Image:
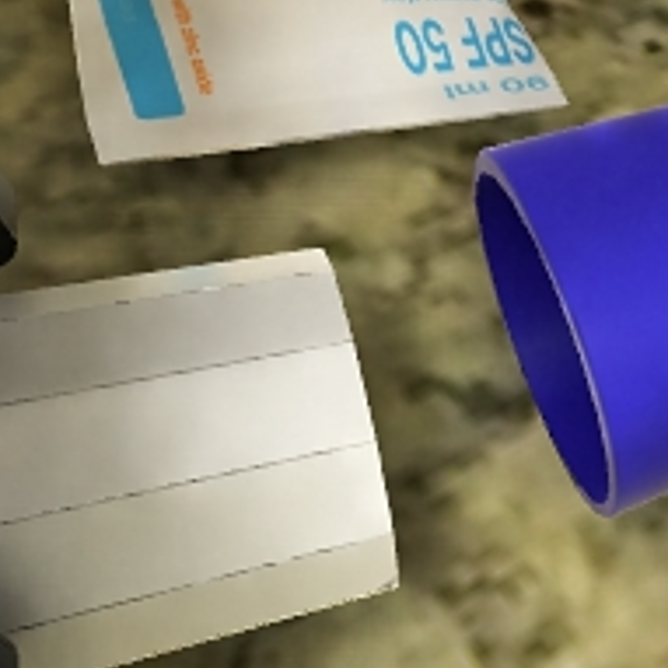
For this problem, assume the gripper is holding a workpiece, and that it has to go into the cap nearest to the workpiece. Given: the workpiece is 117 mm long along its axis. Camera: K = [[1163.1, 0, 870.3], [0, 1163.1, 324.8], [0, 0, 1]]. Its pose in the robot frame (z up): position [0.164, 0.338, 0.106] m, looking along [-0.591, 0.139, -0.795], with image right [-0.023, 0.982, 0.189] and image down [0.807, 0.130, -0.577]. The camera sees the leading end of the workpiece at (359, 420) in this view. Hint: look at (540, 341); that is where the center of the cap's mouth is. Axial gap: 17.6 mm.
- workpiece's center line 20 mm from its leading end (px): (109, 475)
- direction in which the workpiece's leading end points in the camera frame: [0.87, -0.20, 0.46]
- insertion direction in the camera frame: [0.85, -0.32, 0.42]
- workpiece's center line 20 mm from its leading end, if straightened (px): (119, 501)
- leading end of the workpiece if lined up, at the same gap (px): (353, 403)
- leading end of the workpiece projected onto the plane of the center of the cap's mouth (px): (541, 358)

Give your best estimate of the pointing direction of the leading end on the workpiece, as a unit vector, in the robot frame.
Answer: [-0.45, 0.89, -0.09]

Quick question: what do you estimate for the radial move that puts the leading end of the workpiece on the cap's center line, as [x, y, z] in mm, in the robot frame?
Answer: [0.2, 0.1, 3.4]

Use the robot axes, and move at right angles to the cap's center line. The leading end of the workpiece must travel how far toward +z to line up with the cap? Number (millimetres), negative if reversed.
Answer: +3.4

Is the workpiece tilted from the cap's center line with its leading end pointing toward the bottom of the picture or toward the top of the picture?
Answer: down

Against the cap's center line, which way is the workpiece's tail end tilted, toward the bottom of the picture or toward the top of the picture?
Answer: up

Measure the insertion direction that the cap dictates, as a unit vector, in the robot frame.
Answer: [-0.52, 0.85, 0.01]

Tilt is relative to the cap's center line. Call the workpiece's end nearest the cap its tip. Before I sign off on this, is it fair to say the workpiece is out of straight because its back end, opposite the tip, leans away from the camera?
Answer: No
